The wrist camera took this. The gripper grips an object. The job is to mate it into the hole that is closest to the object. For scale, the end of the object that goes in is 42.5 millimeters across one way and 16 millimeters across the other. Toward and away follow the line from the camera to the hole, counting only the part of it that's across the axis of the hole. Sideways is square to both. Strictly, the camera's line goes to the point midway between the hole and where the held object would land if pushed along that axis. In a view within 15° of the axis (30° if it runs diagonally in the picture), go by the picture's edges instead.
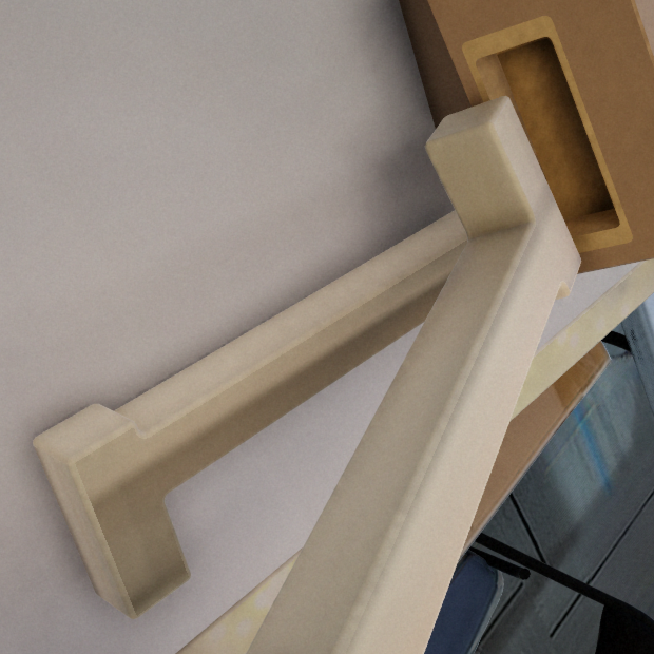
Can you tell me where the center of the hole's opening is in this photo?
(548, 144)
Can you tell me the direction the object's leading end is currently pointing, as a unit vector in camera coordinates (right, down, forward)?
[0.25, -0.53, 0.81]
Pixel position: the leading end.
(515, 189)
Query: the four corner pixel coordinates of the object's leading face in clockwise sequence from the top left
(443, 115), (508, 92), (584, 260), (520, 277)
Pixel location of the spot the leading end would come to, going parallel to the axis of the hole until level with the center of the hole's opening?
(519, 183)
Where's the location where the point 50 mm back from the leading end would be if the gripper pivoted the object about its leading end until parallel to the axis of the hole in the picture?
(426, 302)
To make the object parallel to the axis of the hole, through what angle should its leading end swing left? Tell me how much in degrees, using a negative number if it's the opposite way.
-5.5
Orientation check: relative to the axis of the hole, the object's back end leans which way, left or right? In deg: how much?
Right, 5.5°
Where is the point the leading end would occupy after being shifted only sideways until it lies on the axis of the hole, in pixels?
(544, 150)
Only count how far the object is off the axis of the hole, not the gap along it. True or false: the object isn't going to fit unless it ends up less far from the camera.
True
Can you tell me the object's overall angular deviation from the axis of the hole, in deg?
6.1°
